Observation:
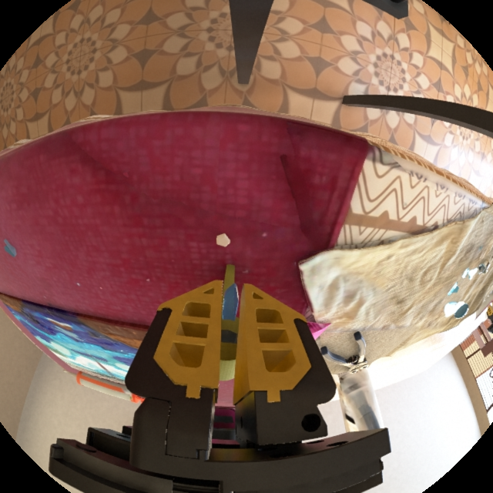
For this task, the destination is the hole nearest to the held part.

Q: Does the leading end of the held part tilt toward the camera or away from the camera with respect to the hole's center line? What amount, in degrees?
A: Away, 2°
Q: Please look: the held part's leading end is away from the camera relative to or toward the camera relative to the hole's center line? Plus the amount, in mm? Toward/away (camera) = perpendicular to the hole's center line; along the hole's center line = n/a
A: Away, 9 mm
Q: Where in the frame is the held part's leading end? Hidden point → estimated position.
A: [228, 318]
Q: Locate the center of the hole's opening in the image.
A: [226, 336]
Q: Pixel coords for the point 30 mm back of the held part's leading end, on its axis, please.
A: [232, 287]
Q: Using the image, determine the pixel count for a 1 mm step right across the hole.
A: 1.6
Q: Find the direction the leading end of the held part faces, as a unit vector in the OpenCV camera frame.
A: [-0.13, 0.78, 0.61]
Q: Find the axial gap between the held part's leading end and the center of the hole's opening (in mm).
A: 7 mm
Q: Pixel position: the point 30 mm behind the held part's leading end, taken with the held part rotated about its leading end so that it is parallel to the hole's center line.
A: [233, 286]
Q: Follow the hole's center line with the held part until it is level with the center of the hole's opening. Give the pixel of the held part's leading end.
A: [227, 323]
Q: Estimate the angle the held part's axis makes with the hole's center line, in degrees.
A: 2°
